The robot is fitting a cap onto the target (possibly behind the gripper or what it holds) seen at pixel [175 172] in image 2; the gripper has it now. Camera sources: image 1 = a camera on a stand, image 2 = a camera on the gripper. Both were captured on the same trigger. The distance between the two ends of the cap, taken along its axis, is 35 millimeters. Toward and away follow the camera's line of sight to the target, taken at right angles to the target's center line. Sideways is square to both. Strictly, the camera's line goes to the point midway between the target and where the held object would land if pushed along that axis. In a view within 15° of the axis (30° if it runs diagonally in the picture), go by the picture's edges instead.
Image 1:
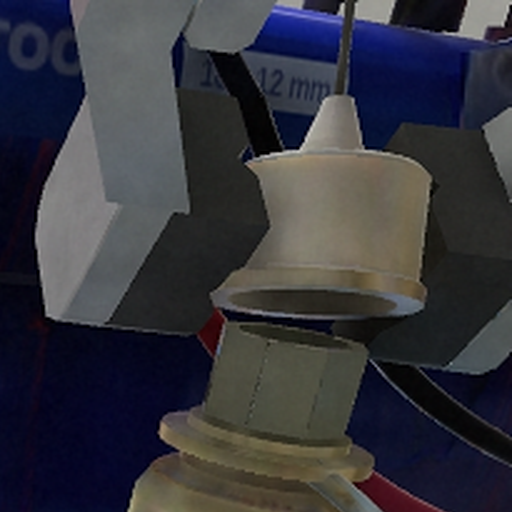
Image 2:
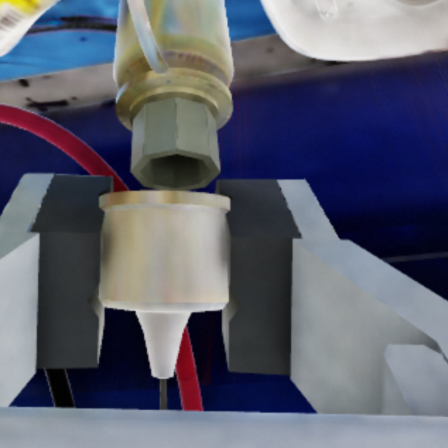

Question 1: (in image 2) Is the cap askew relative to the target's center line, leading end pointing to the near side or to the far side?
near side
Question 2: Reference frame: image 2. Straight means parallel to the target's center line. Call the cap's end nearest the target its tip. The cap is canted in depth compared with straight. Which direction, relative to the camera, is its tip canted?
Toward the camera
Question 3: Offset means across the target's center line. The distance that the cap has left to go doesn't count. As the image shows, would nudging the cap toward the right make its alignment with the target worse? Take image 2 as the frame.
No
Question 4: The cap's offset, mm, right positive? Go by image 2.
-2 mm
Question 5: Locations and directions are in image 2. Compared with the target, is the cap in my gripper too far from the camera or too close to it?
It's too far from the camera.
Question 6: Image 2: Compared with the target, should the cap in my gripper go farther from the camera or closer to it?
It should go closer to the camera.
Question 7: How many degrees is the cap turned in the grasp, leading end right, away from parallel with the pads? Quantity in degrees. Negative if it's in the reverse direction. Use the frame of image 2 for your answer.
0
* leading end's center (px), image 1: (310, 302)
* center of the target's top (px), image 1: (294, 336)
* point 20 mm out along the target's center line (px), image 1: (356, 116)
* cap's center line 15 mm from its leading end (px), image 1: (332, 144)
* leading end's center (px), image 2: (164, 199)
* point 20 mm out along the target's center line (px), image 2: (179, 344)
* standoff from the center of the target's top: 3 mm
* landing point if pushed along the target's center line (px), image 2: (164, 178)
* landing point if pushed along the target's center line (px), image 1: (301, 334)
